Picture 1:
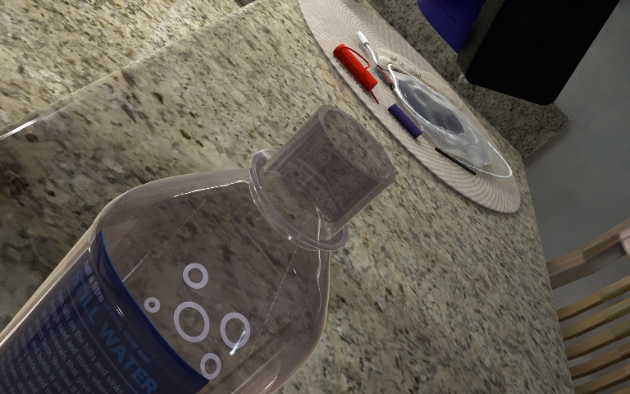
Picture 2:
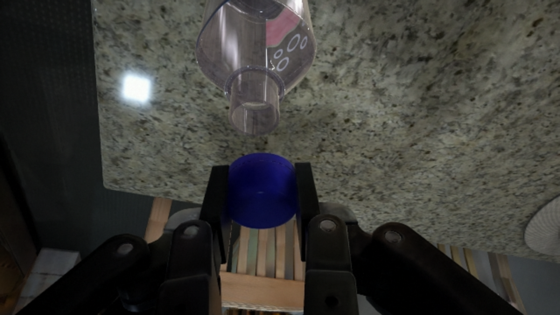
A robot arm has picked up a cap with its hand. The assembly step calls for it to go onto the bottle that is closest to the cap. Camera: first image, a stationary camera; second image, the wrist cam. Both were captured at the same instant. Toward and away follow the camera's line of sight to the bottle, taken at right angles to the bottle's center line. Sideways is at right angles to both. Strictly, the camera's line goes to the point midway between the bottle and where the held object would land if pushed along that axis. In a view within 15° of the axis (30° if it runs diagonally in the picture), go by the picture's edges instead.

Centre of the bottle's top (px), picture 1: (357, 143)
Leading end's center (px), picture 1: (463, 45)
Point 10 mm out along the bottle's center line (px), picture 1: (386, 115)
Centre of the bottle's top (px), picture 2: (254, 118)
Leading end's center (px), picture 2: (261, 175)
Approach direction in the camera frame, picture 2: [-0.03, -0.77, 0.64]
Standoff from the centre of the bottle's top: 32.6 mm
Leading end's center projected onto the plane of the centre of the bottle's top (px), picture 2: (261, 122)
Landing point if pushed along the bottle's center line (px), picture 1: (364, 141)
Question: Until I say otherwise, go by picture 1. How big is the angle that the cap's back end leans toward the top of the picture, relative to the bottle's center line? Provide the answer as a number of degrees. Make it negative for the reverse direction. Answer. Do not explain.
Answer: 1
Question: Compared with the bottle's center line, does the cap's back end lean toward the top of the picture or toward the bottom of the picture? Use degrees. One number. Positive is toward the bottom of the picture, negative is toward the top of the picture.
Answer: -1
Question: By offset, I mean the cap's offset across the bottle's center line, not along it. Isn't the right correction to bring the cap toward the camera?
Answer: Yes
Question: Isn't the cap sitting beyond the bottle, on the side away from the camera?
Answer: Yes
